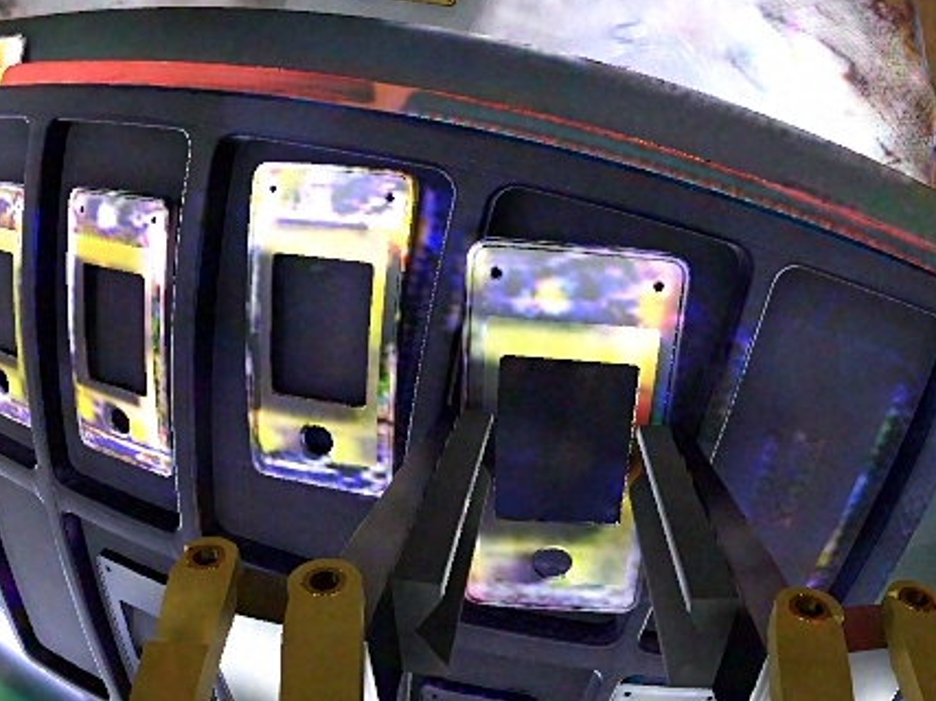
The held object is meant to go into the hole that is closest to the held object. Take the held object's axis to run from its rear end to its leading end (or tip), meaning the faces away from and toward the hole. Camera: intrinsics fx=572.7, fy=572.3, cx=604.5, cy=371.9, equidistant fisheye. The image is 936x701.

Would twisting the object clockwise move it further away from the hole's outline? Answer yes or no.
No

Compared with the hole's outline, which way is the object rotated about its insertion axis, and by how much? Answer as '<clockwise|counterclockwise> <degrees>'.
counterclockwise 9.4

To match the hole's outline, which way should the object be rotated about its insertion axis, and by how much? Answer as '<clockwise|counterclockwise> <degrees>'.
clockwise 9.4

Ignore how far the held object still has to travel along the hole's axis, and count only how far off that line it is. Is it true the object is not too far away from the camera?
Yes

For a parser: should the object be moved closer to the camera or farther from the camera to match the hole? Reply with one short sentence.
It should be moved farther from the camera.
